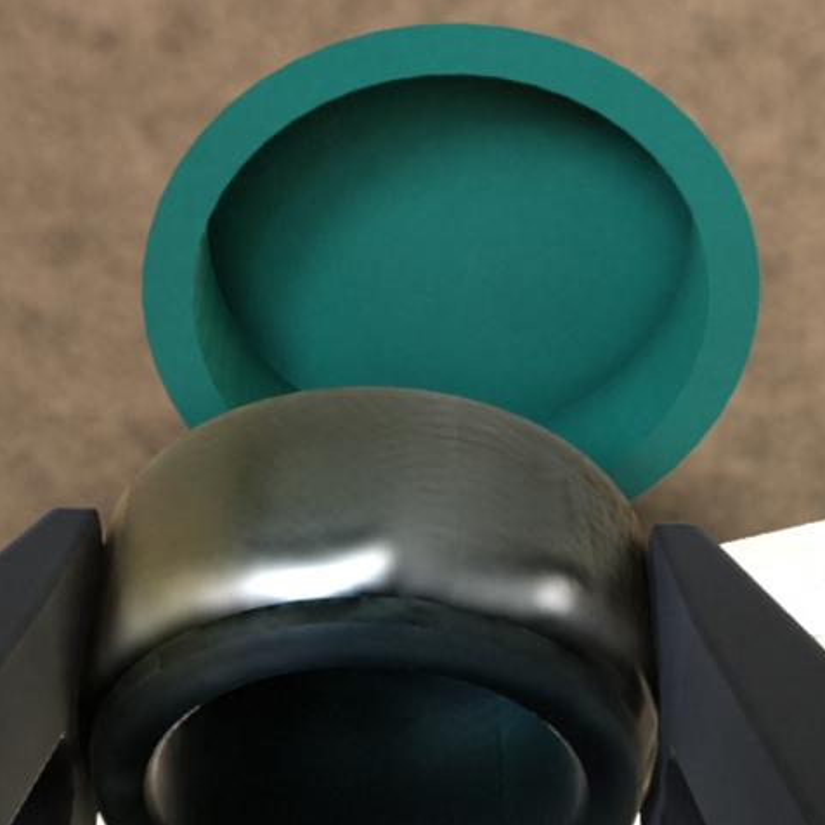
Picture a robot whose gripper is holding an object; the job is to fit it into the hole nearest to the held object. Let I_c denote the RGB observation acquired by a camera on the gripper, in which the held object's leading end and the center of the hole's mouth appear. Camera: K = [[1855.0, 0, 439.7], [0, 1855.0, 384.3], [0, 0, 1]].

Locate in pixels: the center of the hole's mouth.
(450, 311)

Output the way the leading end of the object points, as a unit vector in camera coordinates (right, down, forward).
[0.01, -0.69, 0.73]

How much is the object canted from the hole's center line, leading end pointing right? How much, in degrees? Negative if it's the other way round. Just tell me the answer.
1

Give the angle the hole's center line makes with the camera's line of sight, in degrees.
32°

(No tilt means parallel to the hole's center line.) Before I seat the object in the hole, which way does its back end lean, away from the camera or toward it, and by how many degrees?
Away from the camera, by 9 degrees.

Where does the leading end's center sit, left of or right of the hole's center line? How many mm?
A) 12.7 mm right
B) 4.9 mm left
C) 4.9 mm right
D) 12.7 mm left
B

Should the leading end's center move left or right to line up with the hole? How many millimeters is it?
Right, 4.9 mm

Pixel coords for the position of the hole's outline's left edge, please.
(192, 308)

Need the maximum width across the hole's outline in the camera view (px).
517 px

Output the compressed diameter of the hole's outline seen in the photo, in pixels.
439 px

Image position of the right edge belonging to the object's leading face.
(646, 575)

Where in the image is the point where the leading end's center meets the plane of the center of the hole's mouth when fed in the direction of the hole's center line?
(382, 402)

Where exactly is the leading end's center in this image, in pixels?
(376, 571)

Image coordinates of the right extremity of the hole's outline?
(708, 314)

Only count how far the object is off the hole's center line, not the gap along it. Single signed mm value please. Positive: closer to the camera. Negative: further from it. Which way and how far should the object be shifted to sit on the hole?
8.0
